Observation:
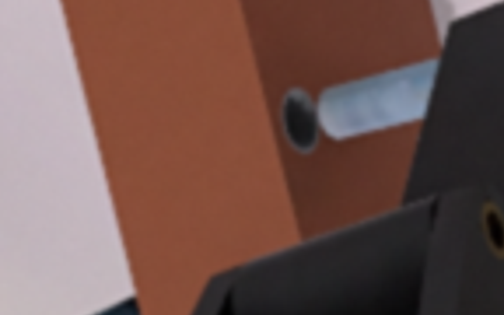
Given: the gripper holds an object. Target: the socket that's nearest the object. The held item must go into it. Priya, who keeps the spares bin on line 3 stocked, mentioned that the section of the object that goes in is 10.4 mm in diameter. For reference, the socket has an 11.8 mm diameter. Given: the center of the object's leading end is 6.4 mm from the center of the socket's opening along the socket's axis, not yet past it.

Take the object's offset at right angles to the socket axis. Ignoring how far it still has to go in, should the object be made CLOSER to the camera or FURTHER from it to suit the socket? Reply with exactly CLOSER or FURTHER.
CLOSER
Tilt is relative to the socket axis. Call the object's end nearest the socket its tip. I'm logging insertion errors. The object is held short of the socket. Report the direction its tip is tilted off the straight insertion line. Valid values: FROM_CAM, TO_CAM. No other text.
FROM_CAM
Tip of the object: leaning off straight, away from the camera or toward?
Away
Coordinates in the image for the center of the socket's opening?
[301, 120]
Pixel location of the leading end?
[334, 113]
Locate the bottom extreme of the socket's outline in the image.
[307, 149]
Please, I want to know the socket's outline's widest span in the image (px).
58
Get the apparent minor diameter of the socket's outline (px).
31
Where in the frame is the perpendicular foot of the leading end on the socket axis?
[328, 114]
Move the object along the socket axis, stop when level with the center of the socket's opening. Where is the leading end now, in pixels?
[307, 119]
